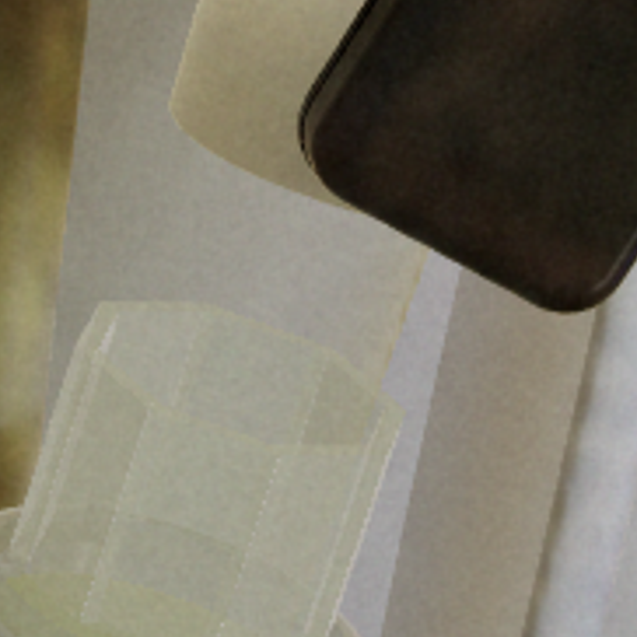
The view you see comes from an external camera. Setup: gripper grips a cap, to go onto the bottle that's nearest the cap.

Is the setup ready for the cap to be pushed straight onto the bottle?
No. Tilt the cap's upper end 3.0° right and 4.8° to the near side, pivoting on its bottom. Shift the cap 4.1 mm left and 3.7 mm to the far side. Then push it straight on.
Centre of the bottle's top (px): (241, 377)
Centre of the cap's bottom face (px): (381, 162)
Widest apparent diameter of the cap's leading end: 441 px
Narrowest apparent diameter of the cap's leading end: 110 px
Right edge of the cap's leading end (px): (596, 221)
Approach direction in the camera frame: [-0.26, 0.90, 0.34]
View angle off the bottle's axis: 68.6°
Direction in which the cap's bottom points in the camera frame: [-0.23, 0.94, 0.26]
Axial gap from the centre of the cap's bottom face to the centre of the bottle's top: 18.4 mm
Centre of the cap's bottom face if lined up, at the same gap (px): (326, 123)
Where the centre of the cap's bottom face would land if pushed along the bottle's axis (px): (295, 417)
